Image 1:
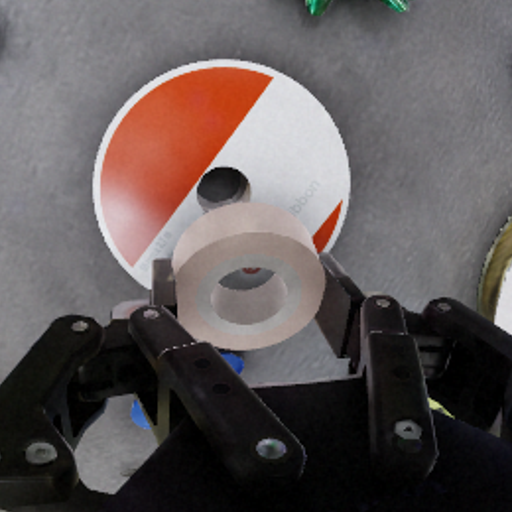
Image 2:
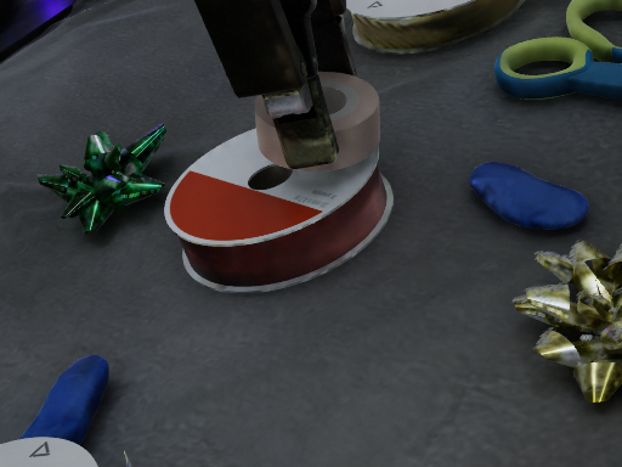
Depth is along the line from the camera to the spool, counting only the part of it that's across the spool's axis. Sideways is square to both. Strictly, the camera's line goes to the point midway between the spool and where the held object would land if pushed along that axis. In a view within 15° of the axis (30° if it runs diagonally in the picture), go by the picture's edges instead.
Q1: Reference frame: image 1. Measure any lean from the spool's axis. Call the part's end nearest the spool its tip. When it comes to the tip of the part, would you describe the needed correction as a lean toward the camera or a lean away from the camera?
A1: Away

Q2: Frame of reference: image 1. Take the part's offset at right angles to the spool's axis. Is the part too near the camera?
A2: No

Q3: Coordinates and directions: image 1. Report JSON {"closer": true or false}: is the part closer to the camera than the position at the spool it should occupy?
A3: {"closer": false}

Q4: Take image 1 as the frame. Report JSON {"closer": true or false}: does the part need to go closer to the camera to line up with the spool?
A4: {"closer": true}

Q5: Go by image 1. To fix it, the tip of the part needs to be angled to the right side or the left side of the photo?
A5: It needs to be angled to the left side.

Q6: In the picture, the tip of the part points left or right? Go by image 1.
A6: right

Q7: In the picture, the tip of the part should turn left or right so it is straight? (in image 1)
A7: left
